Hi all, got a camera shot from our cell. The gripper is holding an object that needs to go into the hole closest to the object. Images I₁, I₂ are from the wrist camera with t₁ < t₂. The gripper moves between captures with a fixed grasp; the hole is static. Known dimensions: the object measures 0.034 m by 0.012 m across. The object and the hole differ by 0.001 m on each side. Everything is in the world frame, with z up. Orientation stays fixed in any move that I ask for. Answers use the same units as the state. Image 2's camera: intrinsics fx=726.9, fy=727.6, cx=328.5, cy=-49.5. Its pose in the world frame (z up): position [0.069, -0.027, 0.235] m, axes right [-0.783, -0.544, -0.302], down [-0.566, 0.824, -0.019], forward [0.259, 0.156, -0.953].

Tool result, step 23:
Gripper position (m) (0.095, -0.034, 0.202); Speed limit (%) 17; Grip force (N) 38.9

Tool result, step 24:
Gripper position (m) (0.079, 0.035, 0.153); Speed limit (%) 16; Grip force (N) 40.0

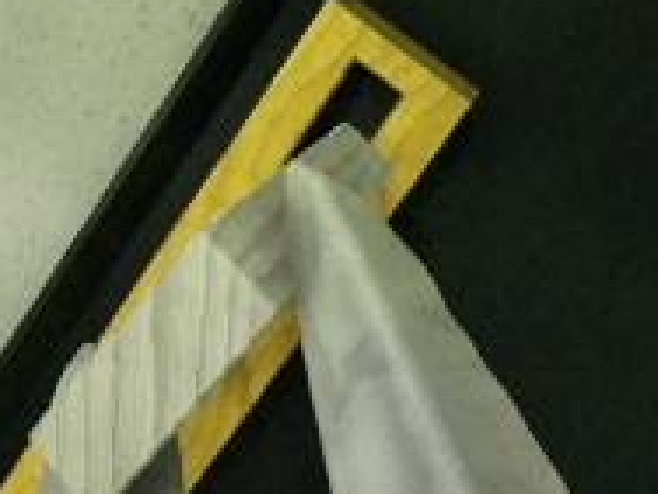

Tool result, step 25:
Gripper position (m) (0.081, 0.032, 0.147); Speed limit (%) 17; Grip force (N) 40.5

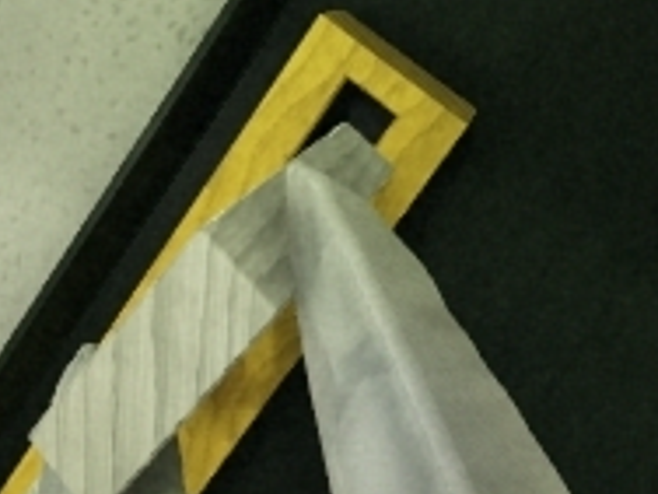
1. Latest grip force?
40.5 N

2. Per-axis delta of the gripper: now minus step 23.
(-0.014, 0.066, -0.055)

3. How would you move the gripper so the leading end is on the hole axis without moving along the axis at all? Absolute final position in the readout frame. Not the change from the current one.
(0.087, 0.036, 0.147)
